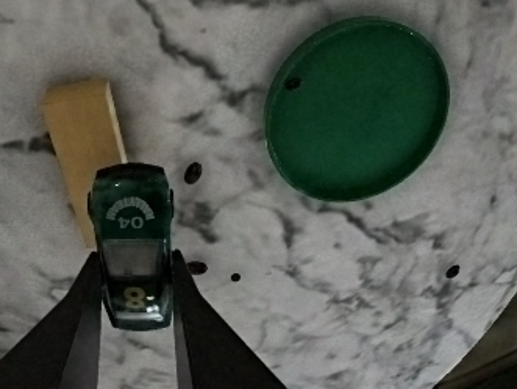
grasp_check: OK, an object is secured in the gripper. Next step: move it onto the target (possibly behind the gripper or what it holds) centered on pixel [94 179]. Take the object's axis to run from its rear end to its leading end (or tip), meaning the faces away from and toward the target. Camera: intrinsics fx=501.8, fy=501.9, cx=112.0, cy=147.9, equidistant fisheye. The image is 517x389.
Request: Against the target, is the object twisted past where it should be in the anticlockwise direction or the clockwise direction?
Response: clockwise
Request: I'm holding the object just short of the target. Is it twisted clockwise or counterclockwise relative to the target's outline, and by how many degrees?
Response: Clockwise, 6 degrees.
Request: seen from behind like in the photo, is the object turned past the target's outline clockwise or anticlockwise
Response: clockwise
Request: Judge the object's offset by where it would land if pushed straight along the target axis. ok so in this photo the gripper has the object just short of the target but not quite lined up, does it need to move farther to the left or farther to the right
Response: farther to the left
